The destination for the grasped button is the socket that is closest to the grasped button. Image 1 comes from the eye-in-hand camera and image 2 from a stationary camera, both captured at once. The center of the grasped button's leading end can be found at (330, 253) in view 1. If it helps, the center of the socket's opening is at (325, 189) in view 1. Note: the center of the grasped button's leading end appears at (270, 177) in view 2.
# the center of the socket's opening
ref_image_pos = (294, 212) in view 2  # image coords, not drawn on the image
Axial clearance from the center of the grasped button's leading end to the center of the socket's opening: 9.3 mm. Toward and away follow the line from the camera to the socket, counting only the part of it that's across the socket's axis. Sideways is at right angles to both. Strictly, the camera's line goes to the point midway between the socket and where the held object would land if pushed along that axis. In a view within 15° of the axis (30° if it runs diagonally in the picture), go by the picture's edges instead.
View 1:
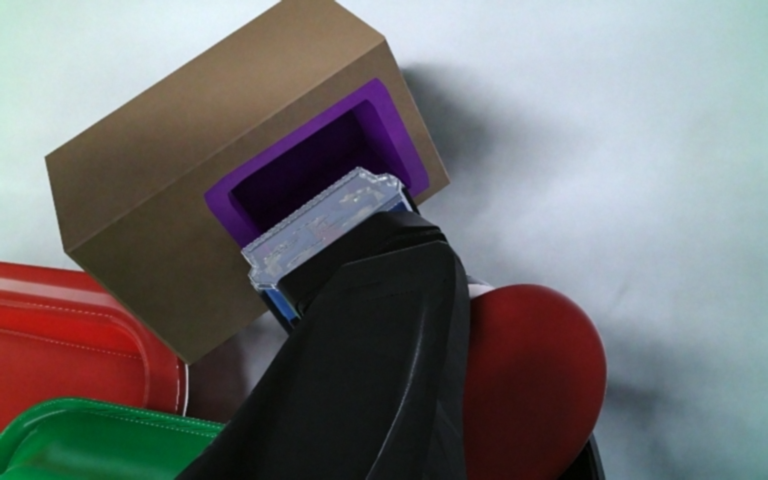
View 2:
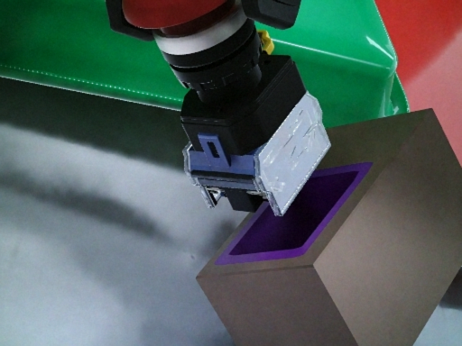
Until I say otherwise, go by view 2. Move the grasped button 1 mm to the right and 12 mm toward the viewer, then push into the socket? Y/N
No. Swing the grasped button's rear end 4° to the left and 13° away from the viewer, pivoting on its leading end. Roll it 2° anticlockwise, as seen from its rear end. Then make that move, and slide it straight in.
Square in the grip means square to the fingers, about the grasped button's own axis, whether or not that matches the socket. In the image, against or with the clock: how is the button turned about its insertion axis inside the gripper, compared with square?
with the clock
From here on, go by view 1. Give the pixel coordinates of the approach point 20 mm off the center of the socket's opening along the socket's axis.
(360, 233)
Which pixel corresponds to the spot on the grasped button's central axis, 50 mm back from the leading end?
(435, 346)
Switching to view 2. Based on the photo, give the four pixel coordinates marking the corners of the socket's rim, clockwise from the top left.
(288, 181), (362, 169), (302, 248), (226, 256)
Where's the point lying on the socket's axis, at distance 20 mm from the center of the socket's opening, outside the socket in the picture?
(264, 158)
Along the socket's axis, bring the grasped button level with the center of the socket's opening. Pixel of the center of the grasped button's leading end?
(283, 201)
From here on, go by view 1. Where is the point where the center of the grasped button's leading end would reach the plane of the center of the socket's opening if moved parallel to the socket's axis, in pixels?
(315, 232)
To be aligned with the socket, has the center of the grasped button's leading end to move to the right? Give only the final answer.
yes
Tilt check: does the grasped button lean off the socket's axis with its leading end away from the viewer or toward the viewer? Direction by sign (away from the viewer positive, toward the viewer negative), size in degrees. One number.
12
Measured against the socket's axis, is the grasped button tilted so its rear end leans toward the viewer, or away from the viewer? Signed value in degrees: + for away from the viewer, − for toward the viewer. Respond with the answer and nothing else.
-12
